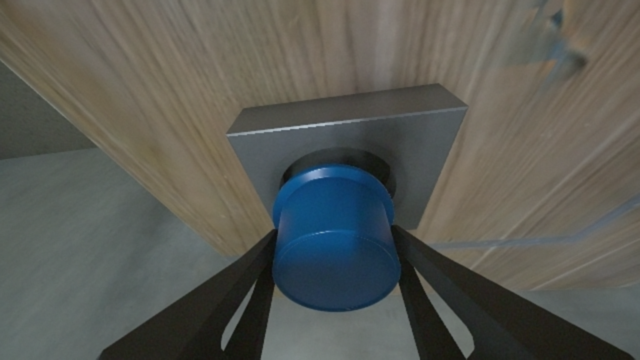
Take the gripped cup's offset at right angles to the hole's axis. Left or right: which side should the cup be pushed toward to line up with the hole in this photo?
right

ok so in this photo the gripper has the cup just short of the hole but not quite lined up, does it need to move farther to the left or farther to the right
farther to the right

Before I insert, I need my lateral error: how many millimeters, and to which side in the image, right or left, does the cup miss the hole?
4.2 mm, left

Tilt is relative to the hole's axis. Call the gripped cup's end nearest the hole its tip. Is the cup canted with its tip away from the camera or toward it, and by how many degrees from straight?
Tip away from the camera, 15.7°

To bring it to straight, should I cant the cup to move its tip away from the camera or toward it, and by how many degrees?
Tip toward the camera, 15.7°

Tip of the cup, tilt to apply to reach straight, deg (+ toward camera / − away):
15.7°

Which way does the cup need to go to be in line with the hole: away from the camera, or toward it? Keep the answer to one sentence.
It needs to go toward the camera.
